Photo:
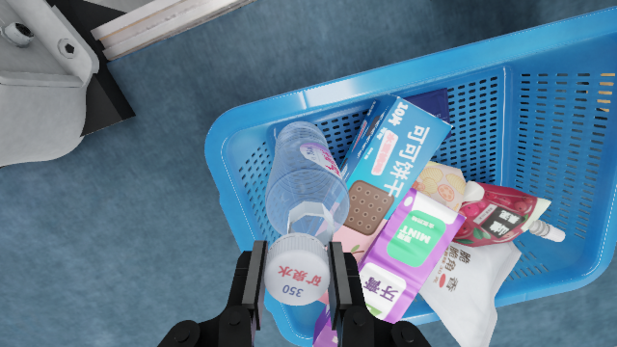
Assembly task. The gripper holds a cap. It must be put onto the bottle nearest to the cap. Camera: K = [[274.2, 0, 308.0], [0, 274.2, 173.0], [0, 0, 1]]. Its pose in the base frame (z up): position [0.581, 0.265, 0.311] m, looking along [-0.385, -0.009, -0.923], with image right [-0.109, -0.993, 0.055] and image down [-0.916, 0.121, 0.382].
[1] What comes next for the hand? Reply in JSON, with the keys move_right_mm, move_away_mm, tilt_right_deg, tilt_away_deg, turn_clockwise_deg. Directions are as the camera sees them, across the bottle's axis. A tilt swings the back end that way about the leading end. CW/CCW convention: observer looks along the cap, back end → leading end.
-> {"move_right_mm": 8.3, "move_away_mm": -9.9, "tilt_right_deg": 1, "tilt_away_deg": 4, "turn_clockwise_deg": 0}
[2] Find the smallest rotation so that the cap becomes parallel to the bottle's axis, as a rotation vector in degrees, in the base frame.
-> [1, -4, 0]
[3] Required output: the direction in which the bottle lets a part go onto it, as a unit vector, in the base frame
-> [0.00, 0.00, -1.00]
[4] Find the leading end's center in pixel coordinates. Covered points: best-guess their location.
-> (297, 259)
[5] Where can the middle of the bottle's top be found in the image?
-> (310, 233)
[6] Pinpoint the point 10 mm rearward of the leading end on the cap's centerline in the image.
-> (297, 271)
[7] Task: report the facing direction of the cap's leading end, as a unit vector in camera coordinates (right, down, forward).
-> [-0.03, -0.31, 0.95]
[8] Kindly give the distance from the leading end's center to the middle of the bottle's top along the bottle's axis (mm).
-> 8.7
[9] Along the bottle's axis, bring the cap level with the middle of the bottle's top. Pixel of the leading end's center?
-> (297, 248)
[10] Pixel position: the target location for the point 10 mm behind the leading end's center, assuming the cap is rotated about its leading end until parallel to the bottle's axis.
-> (297, 272)
